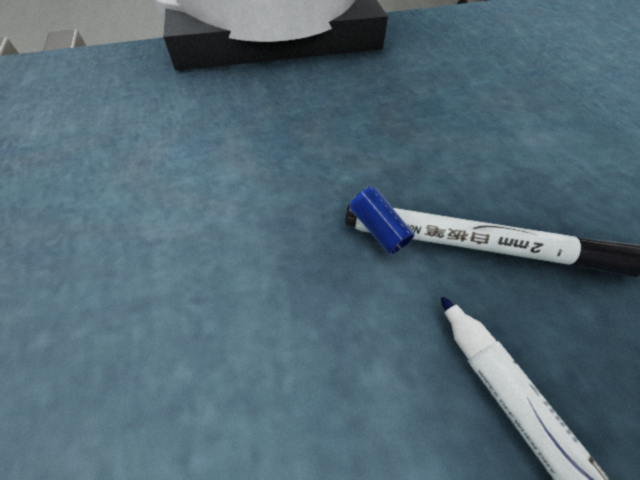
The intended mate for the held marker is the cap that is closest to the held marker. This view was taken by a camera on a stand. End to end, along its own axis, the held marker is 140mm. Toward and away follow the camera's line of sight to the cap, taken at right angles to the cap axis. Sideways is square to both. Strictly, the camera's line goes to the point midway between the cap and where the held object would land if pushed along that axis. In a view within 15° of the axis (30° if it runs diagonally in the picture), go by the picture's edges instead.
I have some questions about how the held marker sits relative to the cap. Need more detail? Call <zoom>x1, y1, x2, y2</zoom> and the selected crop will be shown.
<zoom>320, 190, 520, 390</zoom>
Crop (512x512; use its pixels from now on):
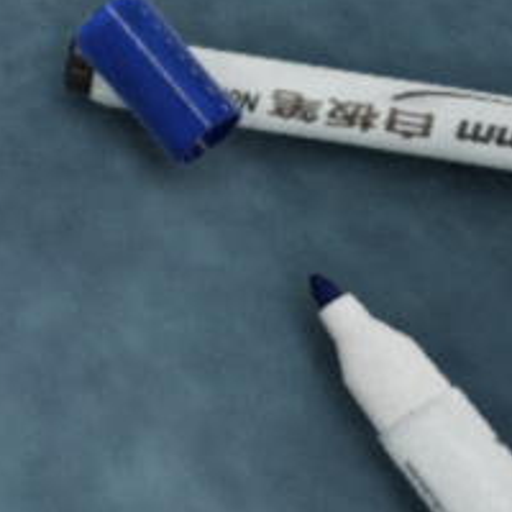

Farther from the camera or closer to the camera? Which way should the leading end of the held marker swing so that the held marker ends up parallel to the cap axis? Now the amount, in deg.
10° closer

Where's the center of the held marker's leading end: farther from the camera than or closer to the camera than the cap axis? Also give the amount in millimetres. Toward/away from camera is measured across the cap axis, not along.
2.6 mm farther

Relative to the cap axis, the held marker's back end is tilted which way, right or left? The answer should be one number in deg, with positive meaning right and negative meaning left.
-3

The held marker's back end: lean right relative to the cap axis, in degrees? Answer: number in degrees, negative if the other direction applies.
-3

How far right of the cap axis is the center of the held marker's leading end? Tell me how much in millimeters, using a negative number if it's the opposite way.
-1.8

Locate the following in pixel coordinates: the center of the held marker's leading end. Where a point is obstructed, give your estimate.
(312, 275)

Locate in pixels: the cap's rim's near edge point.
(205, 133)

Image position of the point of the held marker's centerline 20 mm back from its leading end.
(390, 378)

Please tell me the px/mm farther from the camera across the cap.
1.2

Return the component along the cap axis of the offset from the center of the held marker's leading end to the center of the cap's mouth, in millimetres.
29.0

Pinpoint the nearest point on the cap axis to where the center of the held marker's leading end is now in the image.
(320, 268)

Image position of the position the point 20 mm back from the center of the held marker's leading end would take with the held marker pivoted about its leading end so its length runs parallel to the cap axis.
(396, 374)

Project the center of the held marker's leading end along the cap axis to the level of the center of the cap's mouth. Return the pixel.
(204, 148)

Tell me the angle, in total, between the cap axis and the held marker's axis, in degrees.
11
